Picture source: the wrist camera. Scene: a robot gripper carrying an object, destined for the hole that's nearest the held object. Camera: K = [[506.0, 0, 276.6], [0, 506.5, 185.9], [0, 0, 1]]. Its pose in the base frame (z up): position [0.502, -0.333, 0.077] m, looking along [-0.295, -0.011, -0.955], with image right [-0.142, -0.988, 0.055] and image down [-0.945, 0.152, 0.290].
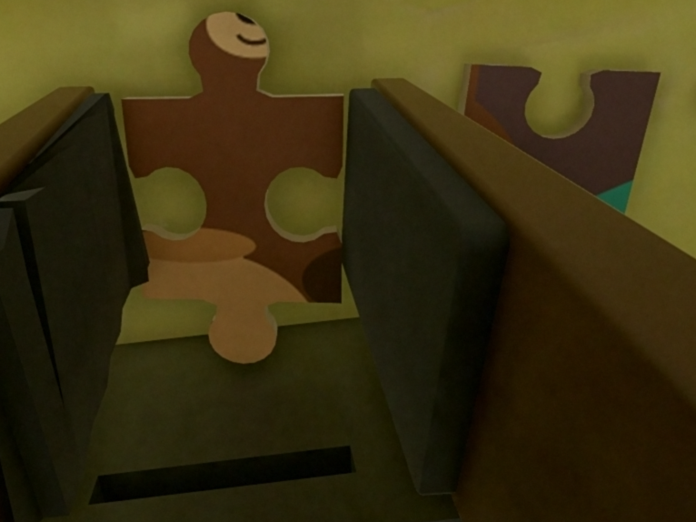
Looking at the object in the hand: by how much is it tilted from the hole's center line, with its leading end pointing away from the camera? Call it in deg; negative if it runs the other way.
-0.5
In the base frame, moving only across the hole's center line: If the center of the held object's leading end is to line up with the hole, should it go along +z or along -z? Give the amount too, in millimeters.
+z, 19 mm
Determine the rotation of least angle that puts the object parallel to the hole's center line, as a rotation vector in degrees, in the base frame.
[0, -1, 4]
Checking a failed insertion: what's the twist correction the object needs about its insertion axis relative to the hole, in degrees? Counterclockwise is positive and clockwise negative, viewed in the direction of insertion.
8.8°
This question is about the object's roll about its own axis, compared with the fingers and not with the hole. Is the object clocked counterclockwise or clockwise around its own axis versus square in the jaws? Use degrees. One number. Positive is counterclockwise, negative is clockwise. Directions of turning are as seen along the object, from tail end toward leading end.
-9.4
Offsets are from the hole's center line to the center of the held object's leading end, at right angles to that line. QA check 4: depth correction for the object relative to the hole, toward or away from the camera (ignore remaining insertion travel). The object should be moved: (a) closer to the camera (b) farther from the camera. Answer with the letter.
a
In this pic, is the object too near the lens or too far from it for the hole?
Too far
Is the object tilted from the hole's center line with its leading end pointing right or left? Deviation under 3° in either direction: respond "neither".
Left
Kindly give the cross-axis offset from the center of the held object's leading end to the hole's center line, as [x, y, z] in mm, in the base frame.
[0.1, 2.5, 19.2]
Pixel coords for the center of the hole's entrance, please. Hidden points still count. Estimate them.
(224, 474)
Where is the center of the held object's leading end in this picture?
(244, 358)
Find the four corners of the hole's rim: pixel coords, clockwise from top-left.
(97, 475), (349, 445), (356, 472), (88, 505)
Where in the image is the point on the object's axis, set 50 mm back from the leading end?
(227, 12)
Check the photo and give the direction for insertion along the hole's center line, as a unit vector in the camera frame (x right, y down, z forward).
[0.09, 0.95, 0.29]
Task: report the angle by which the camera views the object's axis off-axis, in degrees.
55.5°
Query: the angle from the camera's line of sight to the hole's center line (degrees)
44.4°
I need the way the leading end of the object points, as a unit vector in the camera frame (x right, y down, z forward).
[0.03, 0.96, 0.27]
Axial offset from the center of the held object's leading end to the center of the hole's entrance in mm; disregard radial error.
2 mm
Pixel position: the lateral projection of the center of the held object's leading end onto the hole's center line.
(222, 462)
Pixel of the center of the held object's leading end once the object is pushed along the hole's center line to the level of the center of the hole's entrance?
(245, 367)
